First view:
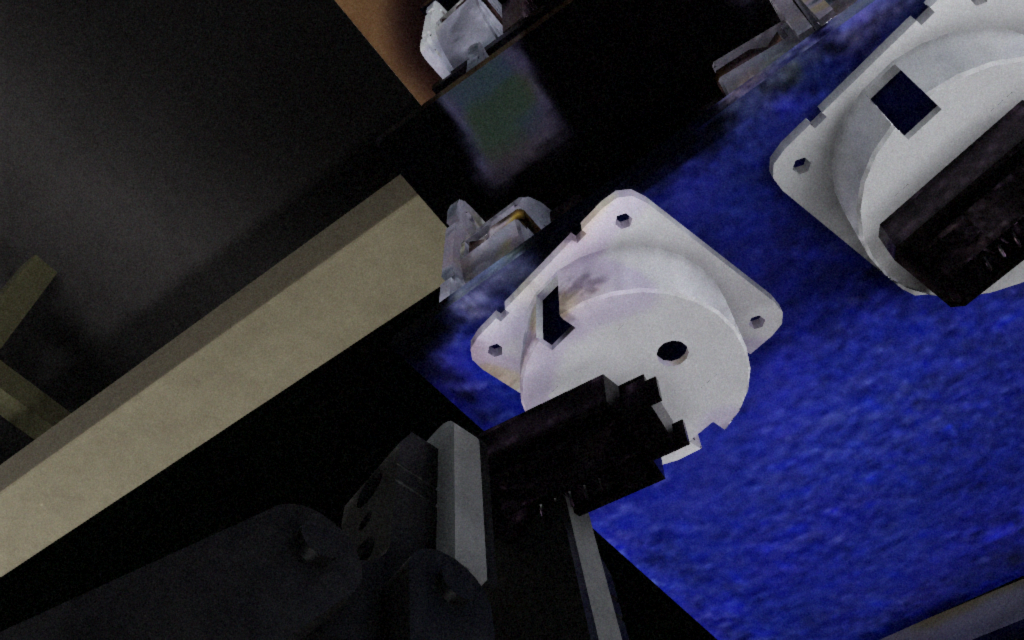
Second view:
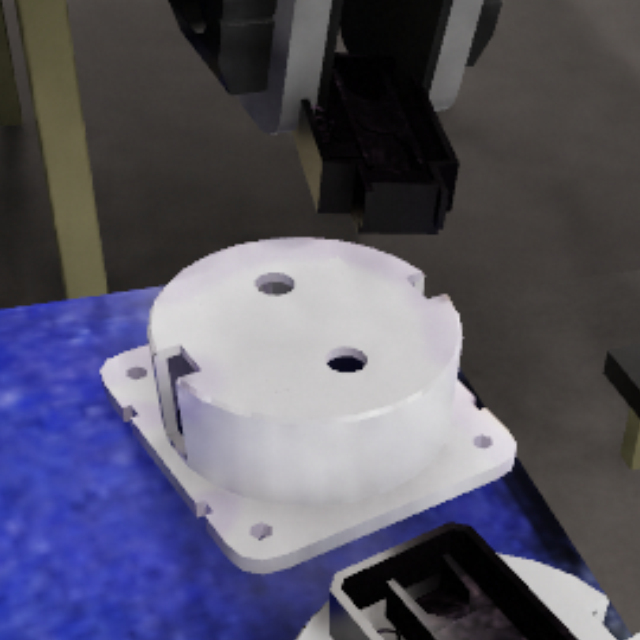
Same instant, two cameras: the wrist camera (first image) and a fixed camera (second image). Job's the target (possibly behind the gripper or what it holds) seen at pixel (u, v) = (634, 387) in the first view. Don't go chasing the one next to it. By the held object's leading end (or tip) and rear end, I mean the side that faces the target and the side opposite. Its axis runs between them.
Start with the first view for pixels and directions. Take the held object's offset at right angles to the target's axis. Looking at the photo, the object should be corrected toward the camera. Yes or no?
No

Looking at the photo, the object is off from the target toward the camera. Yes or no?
Yes

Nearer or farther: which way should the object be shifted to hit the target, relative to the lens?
Farther

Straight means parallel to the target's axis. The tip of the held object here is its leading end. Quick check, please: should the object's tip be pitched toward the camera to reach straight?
Yes

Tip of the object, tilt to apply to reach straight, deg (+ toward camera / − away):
4°

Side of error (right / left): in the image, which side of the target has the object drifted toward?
Left

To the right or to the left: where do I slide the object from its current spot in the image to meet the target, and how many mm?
To the right, 12.8 mm

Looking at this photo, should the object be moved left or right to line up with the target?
It should be moved right.
